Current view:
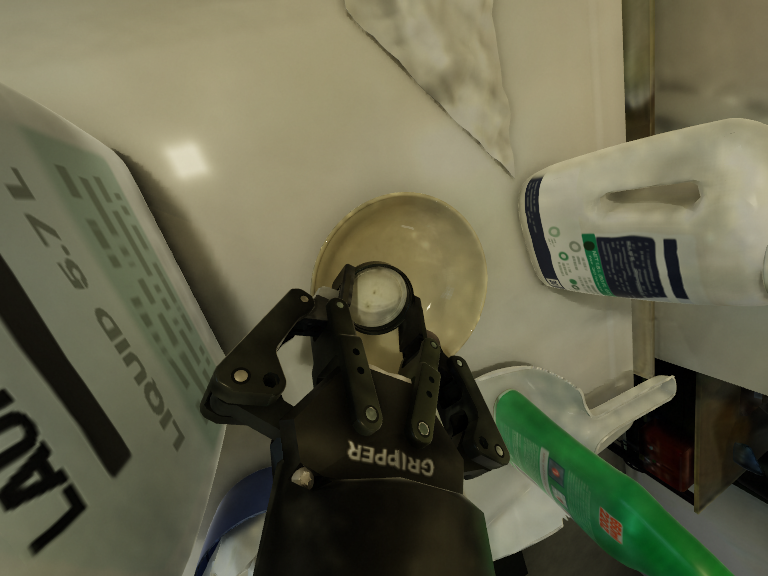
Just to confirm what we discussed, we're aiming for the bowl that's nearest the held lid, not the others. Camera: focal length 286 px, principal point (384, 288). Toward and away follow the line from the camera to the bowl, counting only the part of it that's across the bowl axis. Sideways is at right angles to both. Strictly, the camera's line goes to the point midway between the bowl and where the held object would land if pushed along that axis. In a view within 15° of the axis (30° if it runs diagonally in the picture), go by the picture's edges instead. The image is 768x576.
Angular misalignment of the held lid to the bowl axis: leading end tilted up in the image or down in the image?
Up
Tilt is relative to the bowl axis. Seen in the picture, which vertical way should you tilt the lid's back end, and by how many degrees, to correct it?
Up, 6°
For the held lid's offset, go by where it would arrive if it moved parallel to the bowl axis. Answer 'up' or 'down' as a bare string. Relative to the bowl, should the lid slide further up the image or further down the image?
up
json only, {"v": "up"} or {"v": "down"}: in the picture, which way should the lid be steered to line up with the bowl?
{"v": "up"}
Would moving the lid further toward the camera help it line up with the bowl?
No
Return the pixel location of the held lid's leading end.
(374, 295)
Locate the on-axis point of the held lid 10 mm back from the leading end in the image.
(377, 299)
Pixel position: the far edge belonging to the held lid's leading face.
(402, 311)
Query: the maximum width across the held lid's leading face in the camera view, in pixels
71
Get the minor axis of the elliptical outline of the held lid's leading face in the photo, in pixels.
66
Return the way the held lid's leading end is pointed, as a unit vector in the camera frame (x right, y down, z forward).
[-0.24, -0.26, 0.94]
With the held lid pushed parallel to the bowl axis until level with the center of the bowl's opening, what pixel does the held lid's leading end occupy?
(372, 293)
